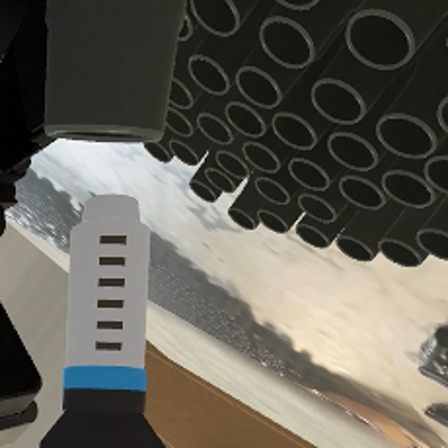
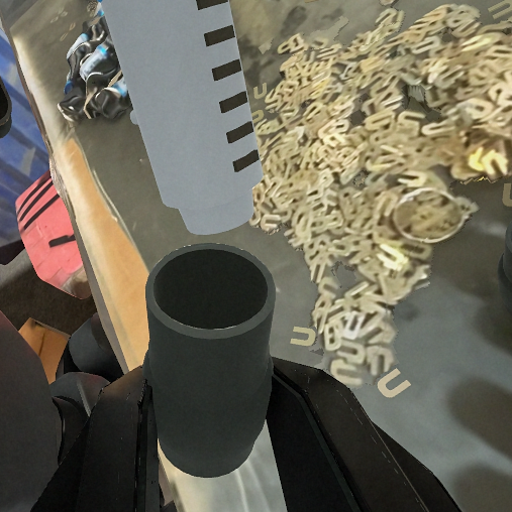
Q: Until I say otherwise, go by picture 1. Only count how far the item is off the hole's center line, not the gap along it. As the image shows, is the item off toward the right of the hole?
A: Yes
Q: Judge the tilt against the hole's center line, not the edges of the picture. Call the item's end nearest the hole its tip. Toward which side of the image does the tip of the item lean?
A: Left
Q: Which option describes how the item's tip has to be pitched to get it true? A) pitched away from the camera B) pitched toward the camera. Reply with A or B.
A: B
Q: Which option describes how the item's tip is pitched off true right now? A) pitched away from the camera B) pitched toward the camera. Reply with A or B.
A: A
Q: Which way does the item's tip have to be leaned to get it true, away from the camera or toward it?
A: Toward
